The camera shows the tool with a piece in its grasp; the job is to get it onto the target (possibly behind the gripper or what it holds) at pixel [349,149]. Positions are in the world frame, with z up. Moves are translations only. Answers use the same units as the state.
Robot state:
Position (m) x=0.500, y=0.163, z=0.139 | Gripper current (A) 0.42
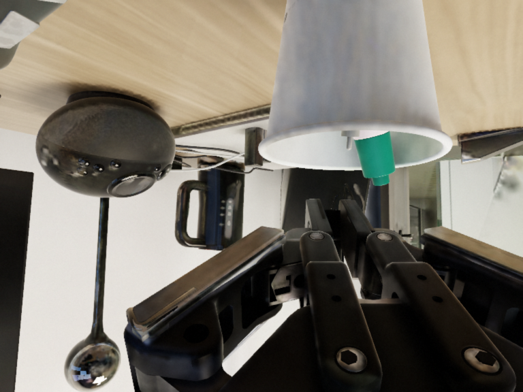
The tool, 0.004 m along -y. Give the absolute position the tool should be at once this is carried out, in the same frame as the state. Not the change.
x=0.500, y=0.159, z=0.139
